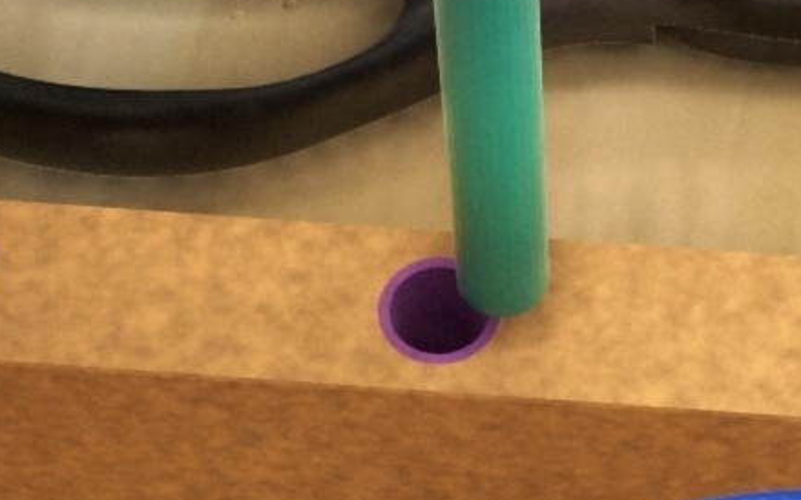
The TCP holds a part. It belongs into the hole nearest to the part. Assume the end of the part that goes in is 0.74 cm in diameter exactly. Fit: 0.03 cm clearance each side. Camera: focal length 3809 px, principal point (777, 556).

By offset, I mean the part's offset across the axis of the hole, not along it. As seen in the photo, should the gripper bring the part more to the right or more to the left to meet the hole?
It should bring it more to the left.
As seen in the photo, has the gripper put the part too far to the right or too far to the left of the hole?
It has put it too far to the right.
